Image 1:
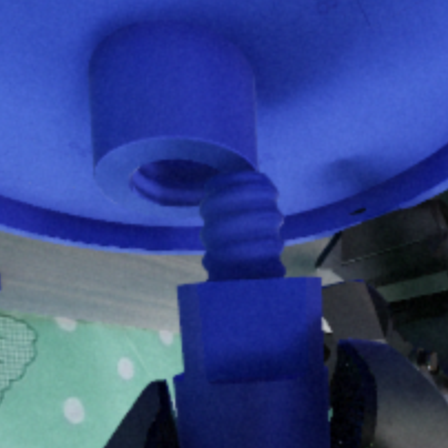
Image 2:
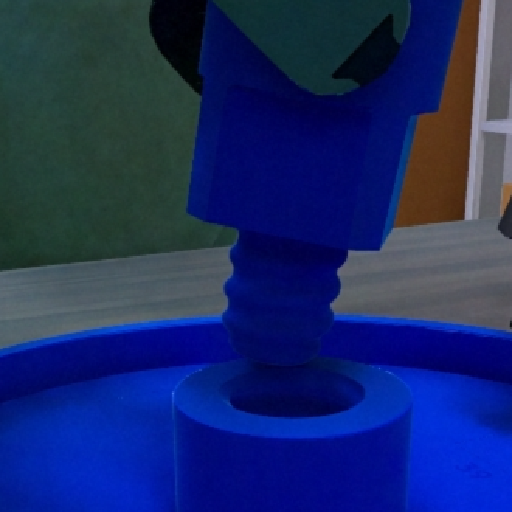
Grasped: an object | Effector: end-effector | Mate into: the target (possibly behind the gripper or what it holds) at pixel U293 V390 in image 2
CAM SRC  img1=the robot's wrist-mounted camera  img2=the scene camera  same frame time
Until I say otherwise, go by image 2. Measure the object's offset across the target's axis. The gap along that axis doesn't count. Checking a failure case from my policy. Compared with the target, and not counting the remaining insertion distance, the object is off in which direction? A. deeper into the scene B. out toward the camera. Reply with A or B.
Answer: A

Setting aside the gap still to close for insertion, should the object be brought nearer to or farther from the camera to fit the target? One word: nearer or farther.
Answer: nearer

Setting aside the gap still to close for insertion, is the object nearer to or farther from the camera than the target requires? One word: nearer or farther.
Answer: farther

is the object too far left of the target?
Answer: yes

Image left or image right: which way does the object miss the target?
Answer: Image left

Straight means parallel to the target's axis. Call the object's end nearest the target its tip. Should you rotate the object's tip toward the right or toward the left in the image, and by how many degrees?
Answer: Toward the right, 10°

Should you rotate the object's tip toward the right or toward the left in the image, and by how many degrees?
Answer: Toward the right, 10°

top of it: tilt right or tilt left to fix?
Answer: left
